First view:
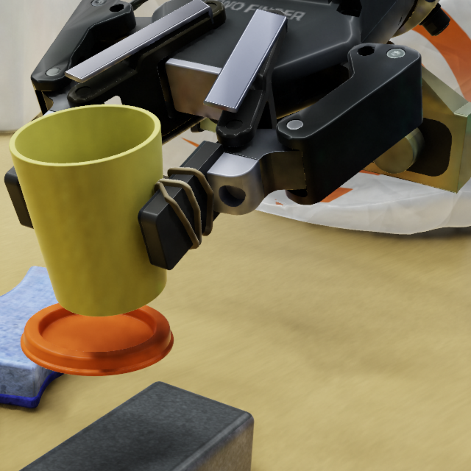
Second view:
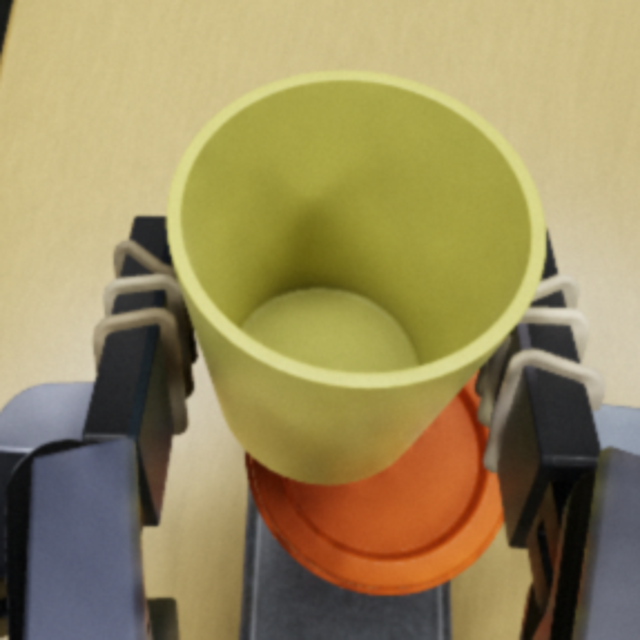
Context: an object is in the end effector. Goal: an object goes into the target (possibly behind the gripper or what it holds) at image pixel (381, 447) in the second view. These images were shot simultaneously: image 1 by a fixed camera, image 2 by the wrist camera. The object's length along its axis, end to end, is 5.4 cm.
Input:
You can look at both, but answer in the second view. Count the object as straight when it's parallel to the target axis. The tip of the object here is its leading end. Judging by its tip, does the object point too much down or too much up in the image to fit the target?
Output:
down
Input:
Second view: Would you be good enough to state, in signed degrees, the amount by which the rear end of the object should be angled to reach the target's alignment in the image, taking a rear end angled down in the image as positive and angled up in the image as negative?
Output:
+12°
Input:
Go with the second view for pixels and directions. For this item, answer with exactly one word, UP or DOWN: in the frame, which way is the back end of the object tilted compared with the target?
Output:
UP
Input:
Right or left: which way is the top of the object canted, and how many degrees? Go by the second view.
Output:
Right, 3 degrees
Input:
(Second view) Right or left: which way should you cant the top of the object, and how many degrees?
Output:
Left, 3 degrees
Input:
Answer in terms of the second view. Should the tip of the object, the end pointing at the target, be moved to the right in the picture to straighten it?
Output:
Yes
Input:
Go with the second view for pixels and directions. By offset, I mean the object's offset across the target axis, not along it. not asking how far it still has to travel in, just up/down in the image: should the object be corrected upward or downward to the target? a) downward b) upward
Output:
a
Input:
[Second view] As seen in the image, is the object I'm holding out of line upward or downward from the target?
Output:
upward
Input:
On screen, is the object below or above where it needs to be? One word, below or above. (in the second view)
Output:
above
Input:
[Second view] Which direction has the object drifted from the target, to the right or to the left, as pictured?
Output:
It has drifted to the left.
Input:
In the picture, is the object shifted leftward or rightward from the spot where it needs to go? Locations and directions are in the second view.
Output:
It's shifted leftward.
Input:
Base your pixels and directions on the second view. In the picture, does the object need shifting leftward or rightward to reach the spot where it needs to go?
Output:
It needs shifting rightward.
